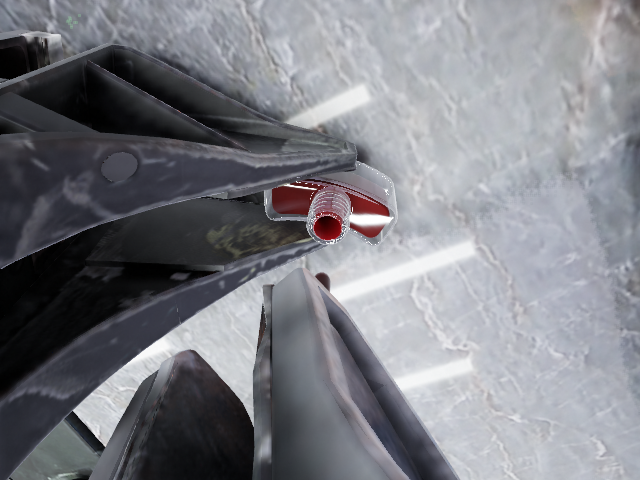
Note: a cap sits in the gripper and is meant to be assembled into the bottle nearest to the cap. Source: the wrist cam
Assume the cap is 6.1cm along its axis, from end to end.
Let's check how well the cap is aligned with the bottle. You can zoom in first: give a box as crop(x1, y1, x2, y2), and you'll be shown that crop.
crop(270, 180, 390, 300)
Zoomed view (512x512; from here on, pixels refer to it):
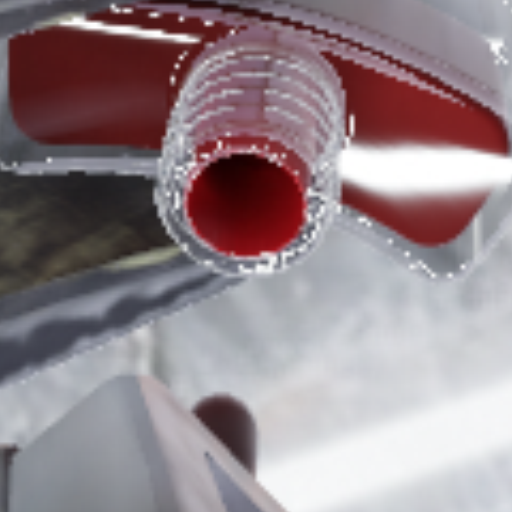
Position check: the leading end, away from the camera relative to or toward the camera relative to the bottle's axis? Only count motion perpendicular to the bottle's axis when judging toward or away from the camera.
Toward
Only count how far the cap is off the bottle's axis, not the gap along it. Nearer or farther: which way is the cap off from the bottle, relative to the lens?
Nearer
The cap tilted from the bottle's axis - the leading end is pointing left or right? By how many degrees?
Can't tell exactly from this view: probably between 13° left and 24° right. A closer look or another angle would help.
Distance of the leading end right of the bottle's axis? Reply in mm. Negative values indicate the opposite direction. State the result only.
+0.2
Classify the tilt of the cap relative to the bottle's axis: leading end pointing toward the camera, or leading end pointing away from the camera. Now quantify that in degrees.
Can't tell exactly from this view: somewhere between 22° toward and 14° away. I'd look again from closer, or from another side.
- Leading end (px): (219, 419)
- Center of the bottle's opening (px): (245, 206)
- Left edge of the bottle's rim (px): (188, 198)
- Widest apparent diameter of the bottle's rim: 115 px
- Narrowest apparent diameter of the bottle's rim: 102 px
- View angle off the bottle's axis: 27°
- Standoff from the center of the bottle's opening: 28.4 mm
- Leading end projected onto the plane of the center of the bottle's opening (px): (251, 178)
